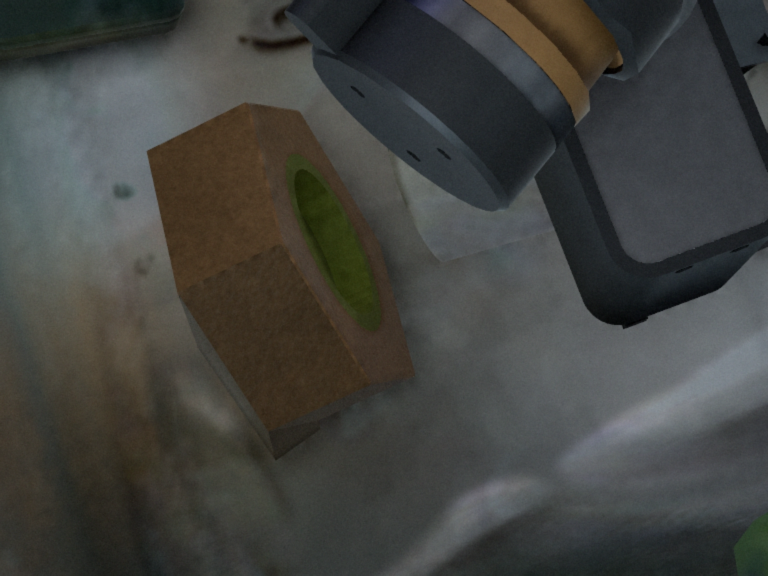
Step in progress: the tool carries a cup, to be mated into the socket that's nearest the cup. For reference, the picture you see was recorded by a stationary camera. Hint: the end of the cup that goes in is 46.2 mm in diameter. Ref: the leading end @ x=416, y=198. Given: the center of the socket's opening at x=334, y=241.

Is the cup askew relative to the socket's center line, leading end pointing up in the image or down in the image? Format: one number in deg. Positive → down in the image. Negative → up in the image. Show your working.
Leading end at x=416, y=198
10 mm back along its center line: x=445, y=185
If it were straight, that would be at x=444, y=184
The difference has a component of 1.3 px down in the image
At about 3.2 px/mm, that's 1.3 / 3.2 = 0.4 mm
Its tail end leans asin(0.4 / 10) = 2° that way, so its leading end points up in the image
Answer: -2

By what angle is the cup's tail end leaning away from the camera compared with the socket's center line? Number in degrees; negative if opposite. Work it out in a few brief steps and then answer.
If it were straight, the cup would be seen about 77° from end-on
It's seen about 79° from end-on
Its tail end leans 79 - 77 = 2° farther from the camera, so its leading end points closer to the camera
Answer: 2

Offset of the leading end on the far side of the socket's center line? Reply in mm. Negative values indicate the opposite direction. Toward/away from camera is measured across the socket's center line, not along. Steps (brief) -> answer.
Leading end at x=416, y=198, socket at x=334, y=241
Gap along the axis ≈ 29.5 mm
Pushed straight in, it lands at x=334, y=237
Its miss has a component of 2.3 px farther from the camera
Scale that way ≈ 0.81 px/mm
Offset = 2.3 / 0.81 = 2.8 mm
Answer: 2.8

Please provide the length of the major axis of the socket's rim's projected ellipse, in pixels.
160 px

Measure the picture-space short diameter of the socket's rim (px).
41 px

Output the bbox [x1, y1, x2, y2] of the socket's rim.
[294, 169, 372, 314]

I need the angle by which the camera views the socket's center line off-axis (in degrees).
75 degrees

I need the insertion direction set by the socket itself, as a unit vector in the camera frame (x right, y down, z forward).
[-0.88, 0.41, 0.25]

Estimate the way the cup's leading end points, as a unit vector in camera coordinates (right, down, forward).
[-0.90, 0.38, 0.21]

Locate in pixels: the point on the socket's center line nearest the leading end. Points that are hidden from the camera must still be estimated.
x=416, y=202
